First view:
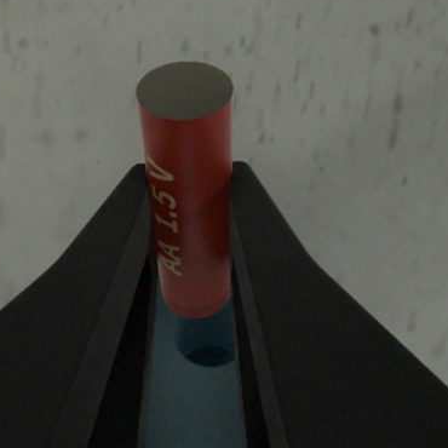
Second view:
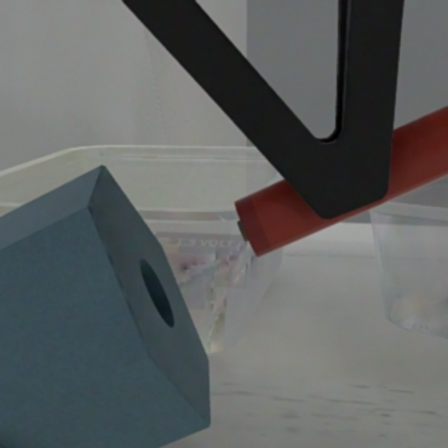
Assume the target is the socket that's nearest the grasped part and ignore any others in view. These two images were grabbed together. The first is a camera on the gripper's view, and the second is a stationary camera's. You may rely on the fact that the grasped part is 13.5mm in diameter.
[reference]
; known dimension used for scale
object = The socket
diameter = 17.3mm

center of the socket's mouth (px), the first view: (210,330)
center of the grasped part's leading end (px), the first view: (196,291)
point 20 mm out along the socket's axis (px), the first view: (209,281)
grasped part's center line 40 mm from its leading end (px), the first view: (187,139)
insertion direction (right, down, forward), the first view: [0.03, 0.71, 0.70]
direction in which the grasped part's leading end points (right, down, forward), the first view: [0.04, 0.73, 0.69]
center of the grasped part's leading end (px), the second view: (241,231)
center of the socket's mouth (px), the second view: (157,292)
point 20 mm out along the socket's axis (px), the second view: (237,256)
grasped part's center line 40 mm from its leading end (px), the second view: (414,155)
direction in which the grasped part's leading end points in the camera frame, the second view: [-0.90, 0.37, 0.24]
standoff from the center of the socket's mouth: 0.023 m
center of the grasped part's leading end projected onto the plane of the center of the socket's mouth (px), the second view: (150,274)
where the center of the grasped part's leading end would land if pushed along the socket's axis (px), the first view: (199,347)
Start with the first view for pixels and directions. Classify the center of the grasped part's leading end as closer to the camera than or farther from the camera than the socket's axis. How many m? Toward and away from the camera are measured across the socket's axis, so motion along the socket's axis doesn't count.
closer, 0.004 m
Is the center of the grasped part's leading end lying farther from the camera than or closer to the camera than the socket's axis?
closer
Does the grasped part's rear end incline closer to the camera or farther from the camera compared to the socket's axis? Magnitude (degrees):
farther, 1 degree
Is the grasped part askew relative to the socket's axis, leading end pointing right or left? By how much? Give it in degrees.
0 degrees
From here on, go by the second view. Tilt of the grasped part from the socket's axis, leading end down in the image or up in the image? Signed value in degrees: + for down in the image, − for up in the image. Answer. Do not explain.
-1
